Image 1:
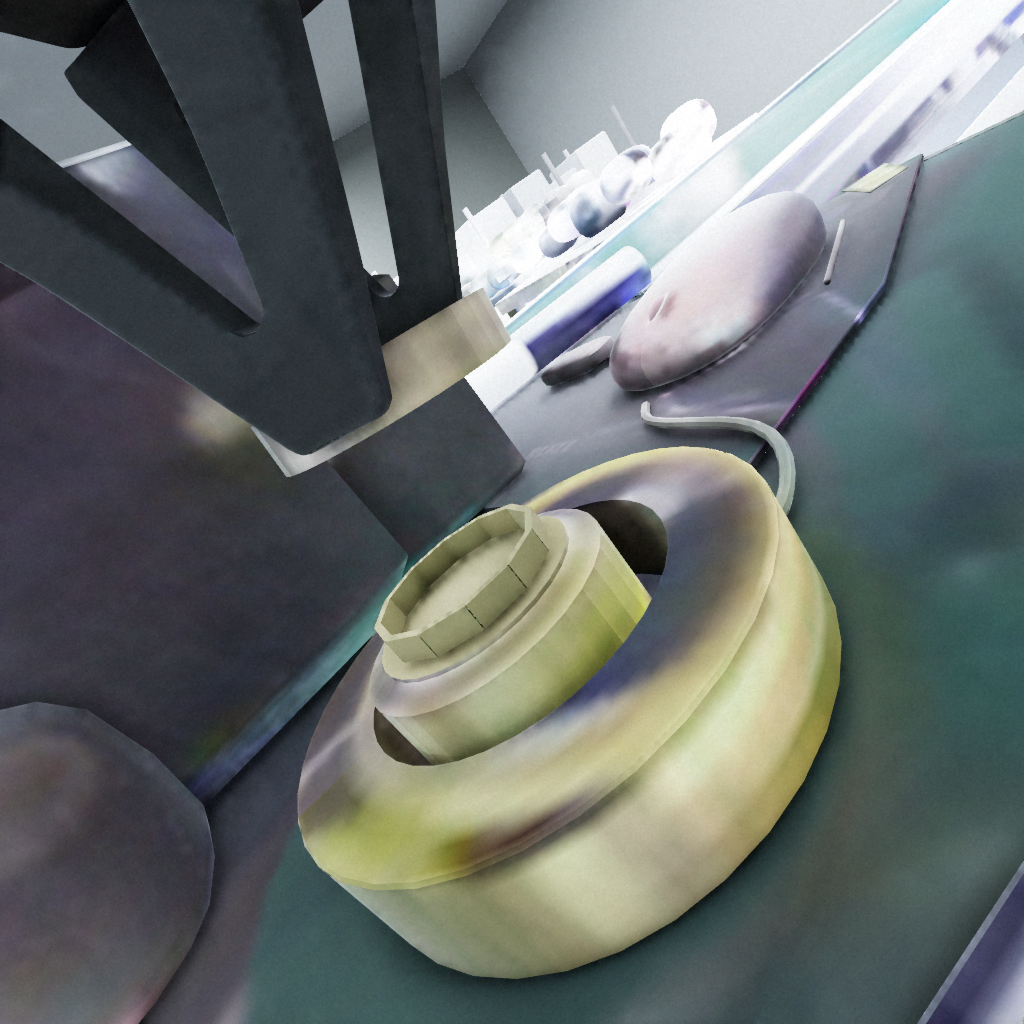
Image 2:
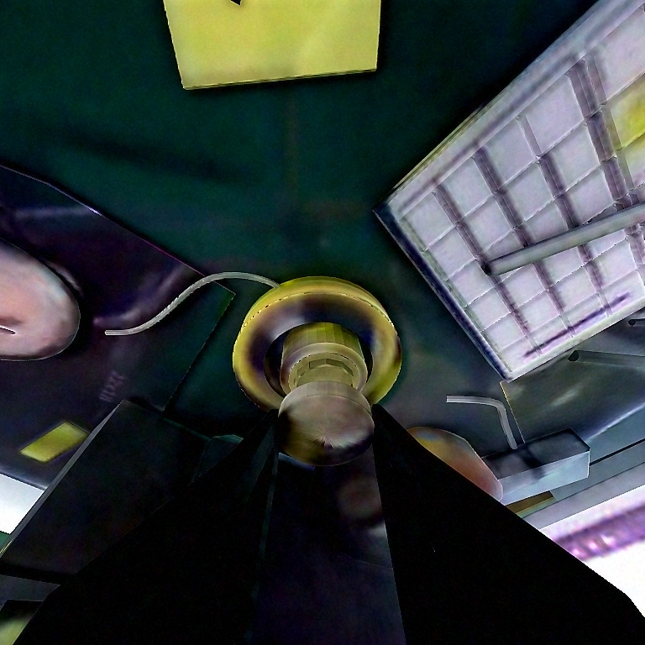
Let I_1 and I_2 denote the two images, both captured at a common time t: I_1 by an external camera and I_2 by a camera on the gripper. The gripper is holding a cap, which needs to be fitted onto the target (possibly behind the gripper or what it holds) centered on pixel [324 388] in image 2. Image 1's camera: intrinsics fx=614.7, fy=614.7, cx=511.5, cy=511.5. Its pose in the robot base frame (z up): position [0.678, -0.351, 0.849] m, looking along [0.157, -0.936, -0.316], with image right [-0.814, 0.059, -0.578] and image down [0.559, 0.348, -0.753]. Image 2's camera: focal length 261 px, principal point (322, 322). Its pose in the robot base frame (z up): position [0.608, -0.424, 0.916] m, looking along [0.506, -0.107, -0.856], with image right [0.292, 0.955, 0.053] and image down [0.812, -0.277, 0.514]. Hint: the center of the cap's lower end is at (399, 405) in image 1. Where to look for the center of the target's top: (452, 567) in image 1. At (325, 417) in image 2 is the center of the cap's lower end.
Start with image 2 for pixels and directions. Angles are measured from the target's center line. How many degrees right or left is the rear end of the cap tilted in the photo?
3° left.
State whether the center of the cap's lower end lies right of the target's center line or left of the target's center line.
left
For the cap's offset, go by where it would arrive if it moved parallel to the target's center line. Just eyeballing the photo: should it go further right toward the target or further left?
It should go further right.
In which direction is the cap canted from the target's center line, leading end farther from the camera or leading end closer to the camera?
farther
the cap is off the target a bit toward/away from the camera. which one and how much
toward, 10.8 mm
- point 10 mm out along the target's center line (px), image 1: (416, 524)
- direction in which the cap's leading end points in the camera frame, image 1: [0.49, 0.81, 0.30]
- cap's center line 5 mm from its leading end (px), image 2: (325, 426)
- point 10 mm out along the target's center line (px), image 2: (326, 403)
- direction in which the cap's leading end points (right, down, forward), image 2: [0.00, -0.44, 0.90]
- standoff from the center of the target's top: 27.6 mm
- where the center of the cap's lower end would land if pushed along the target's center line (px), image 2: (321, 373)
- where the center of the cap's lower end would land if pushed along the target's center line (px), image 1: (503, 536)
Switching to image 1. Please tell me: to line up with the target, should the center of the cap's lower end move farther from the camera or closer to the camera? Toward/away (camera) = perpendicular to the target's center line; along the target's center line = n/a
farther
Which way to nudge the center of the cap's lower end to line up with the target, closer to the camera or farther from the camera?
farther
